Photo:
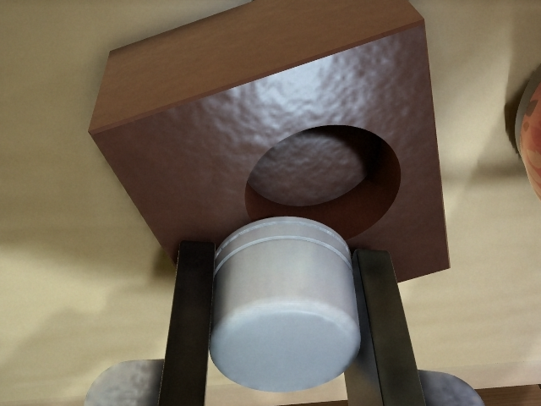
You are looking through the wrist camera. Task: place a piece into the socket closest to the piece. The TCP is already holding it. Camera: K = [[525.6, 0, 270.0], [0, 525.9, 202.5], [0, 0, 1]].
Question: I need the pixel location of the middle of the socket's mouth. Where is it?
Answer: (323, 192)
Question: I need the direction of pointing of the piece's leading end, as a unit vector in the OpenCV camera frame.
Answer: [-0.03, -0.63, 0.78]
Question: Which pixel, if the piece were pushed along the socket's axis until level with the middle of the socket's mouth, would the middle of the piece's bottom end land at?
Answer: (280, 262)
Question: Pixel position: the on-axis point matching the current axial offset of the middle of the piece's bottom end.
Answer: (324, 196)
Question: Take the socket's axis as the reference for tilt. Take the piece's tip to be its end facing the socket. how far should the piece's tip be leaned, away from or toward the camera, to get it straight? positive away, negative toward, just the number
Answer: -2°
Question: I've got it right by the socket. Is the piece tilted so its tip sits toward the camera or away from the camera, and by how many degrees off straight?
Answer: Tip away from the camera, 2°
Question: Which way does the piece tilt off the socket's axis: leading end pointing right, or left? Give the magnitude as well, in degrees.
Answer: right, 4°
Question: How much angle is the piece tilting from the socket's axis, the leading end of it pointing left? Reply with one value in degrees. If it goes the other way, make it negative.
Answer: -4
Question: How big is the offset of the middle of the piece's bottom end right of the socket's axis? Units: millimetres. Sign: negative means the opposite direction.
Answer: -12
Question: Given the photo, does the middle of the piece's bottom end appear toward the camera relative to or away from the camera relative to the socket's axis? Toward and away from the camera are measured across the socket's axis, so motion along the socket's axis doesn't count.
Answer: away
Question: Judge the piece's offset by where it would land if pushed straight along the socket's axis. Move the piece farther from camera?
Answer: No
